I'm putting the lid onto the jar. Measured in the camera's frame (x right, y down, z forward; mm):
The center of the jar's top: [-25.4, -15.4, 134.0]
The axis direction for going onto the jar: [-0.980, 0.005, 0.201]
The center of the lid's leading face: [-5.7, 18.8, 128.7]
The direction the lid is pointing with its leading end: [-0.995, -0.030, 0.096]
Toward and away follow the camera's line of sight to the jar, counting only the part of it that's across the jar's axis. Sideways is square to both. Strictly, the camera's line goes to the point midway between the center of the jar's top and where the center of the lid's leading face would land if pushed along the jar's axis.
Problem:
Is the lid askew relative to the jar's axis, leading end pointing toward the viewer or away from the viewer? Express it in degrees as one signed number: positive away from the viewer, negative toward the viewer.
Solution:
-6.1
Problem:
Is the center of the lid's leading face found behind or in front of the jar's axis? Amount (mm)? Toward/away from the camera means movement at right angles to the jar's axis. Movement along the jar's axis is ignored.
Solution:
in front, 0.8 mm
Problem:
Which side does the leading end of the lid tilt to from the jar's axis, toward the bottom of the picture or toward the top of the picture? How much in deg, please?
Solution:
up, 1.9 degrees
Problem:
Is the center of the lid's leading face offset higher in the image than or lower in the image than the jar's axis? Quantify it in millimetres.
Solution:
lower, 34.4 mm
